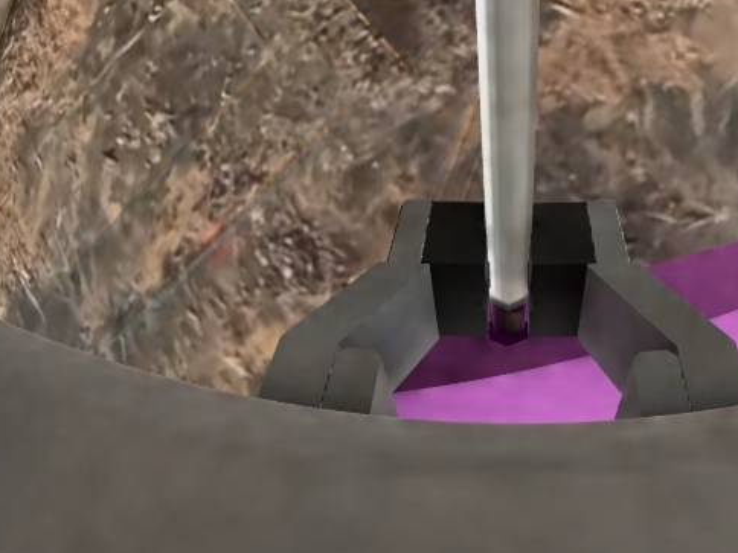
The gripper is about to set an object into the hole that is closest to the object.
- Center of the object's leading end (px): (509, 324)
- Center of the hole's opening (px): (507, 329)
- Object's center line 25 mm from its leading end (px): (509, 257)
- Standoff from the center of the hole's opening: 1.4 mm
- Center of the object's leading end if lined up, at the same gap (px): (507, 325)
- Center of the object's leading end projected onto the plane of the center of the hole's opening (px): (509, 329)

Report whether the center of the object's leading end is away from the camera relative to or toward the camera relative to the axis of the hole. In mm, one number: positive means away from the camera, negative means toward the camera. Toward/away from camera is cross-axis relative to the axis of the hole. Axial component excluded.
0.2

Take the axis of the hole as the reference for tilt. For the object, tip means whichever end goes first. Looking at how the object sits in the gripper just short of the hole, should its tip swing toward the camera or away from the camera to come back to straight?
Its tip should swing 17° toward the camera.

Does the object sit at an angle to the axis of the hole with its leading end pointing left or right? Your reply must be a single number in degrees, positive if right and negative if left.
-1
